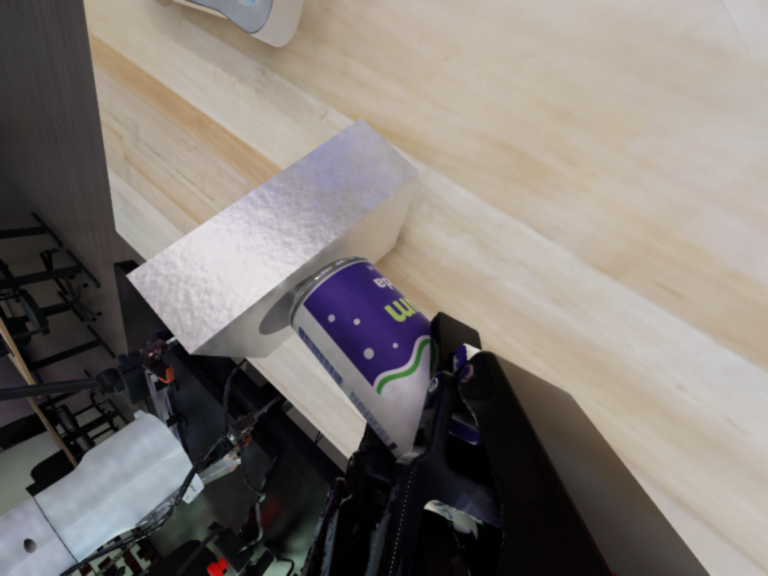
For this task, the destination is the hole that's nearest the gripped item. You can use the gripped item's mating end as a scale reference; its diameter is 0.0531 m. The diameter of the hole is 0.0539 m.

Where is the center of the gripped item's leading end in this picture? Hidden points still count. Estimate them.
x=327, y=288
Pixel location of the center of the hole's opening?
x=301, y=301
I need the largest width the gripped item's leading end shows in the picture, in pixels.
86 px
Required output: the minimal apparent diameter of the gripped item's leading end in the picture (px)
38 px
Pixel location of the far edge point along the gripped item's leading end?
x=336, y=301
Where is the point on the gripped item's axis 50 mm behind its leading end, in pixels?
x=390, y=357
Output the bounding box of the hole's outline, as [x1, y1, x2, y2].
[259, 267, 337, 334]
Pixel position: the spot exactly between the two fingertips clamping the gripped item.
x=421, y=355
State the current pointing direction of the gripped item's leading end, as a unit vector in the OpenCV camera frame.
[-0.67, -0.67, 0.30]
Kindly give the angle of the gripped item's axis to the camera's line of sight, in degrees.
64 degrees
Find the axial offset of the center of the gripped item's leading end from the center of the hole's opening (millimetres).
6.7 mm
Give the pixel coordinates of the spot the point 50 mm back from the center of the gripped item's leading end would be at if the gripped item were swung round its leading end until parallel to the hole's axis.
x=391, y=357
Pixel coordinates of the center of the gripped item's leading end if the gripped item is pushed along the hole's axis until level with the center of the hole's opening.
x=319, y=279
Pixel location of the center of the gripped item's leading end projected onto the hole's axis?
x=309, y=310
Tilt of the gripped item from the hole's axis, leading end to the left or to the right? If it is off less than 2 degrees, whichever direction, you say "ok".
ok
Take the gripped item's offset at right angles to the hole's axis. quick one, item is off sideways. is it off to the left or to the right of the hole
to the right
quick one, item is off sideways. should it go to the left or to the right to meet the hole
to the left
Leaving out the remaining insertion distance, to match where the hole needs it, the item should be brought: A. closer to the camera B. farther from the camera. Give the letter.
B
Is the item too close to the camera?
Yes.
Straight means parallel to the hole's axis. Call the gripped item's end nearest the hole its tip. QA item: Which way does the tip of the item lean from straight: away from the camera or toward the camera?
The tip leans 11° away from the camera.
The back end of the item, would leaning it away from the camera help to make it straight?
Yes
